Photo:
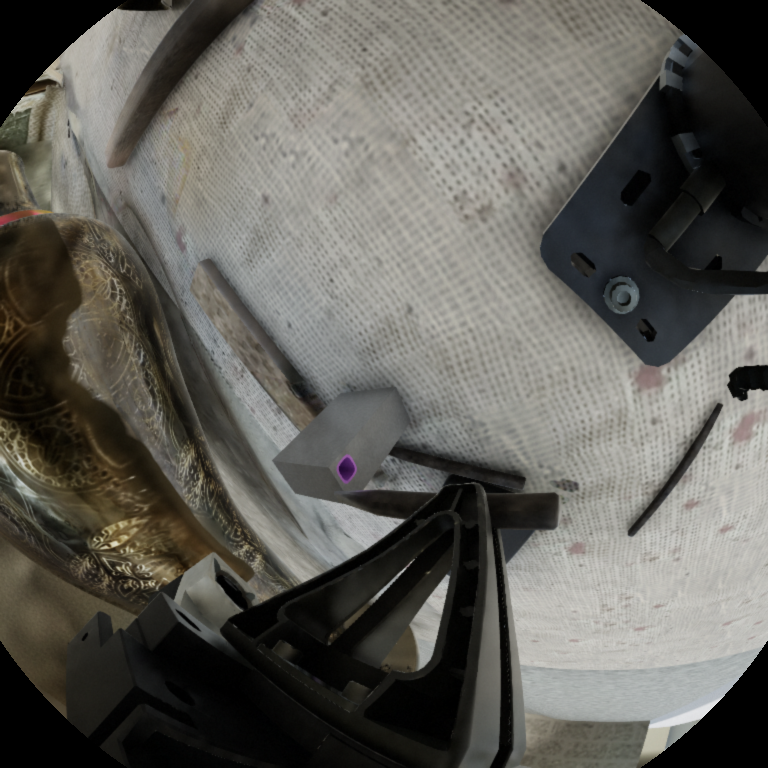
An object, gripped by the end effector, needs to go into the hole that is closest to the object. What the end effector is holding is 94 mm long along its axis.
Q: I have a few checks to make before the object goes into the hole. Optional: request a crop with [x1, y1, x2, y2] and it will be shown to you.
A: [260, 440, 390, 570]
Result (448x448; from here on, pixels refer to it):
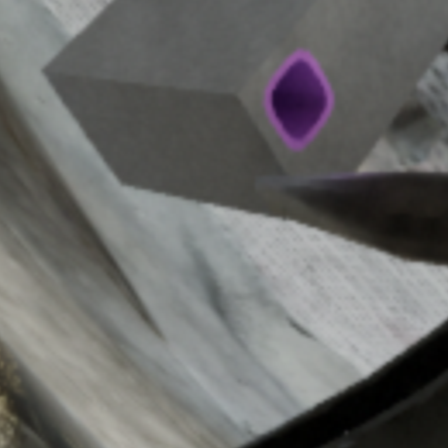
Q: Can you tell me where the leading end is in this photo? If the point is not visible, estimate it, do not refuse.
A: [270, 196]
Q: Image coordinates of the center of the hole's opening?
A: [299, 100]
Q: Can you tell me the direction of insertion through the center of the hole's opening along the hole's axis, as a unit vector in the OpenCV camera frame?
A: [-0.80, 0.10, 0.58]
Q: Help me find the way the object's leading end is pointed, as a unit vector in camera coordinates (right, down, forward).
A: [-0.70, 0.18, 0.69]
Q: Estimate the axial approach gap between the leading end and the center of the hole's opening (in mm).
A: 3 mm
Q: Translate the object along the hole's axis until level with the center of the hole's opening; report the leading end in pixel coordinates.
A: [256, 193]
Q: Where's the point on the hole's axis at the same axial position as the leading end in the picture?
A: [314, 101]
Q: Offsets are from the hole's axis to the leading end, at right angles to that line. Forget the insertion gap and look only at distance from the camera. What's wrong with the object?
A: Too close to the camera.
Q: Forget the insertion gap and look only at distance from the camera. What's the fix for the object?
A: Move it away from the camera.
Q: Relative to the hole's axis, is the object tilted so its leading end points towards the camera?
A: No
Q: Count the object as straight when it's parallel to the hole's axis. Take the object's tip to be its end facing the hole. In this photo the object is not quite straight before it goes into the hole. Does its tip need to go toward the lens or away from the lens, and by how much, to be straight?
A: Toward the lens, 9.2°
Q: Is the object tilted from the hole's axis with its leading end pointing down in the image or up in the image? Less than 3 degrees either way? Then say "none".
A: none
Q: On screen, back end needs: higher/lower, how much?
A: Lower, 1.8°
